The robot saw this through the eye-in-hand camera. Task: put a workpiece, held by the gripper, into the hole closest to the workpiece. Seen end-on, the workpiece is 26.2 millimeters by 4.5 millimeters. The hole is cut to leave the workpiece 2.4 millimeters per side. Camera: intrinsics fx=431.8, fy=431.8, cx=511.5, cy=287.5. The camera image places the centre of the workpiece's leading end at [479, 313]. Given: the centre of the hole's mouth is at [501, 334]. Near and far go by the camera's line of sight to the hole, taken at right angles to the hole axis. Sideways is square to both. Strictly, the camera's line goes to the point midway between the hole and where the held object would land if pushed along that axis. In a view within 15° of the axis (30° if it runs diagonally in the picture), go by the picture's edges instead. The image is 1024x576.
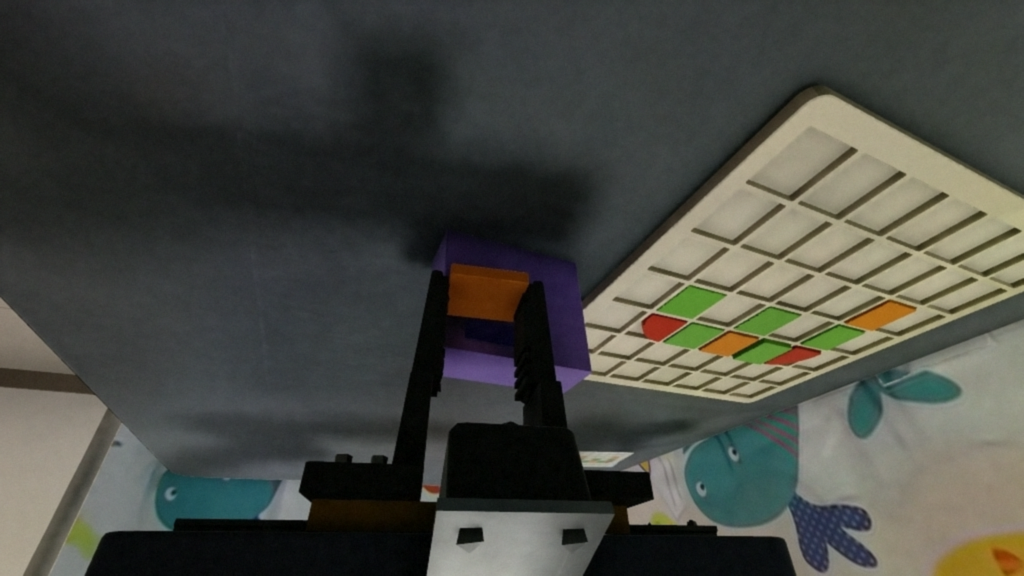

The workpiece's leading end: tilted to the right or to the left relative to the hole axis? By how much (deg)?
right, 10°

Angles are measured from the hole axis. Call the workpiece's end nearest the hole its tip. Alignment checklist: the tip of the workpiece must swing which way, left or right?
left

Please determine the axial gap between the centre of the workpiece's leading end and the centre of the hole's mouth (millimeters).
8.5 mm

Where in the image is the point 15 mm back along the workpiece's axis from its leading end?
[485, 291]

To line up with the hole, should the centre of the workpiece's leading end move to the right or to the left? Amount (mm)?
right, 11.8 mm

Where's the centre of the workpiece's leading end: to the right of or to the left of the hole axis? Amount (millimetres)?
left, 11.8 mm

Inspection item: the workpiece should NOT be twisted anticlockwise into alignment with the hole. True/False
False

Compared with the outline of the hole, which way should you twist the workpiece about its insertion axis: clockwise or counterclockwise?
Twist it counterclockwise.

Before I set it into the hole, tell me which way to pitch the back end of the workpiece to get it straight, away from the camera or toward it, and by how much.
Away from the camera by 7°

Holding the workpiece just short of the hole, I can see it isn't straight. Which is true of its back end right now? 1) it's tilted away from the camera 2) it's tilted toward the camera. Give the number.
2

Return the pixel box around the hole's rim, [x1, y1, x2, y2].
[464, 317, 537, 351]

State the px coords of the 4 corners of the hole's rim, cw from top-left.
[465, 317], [535, 330], [537, 351], [464, 338]

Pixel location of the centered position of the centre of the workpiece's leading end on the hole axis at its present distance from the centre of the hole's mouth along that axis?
[510, 324]

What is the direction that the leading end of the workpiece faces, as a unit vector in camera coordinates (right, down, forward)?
[-0.20, 0.56, 0.80]

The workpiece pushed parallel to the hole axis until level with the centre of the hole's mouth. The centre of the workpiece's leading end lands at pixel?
[472, 324]

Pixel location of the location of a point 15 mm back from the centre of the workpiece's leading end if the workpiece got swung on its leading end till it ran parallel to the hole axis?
[494, 292]

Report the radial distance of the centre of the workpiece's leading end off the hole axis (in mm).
12.8 mm
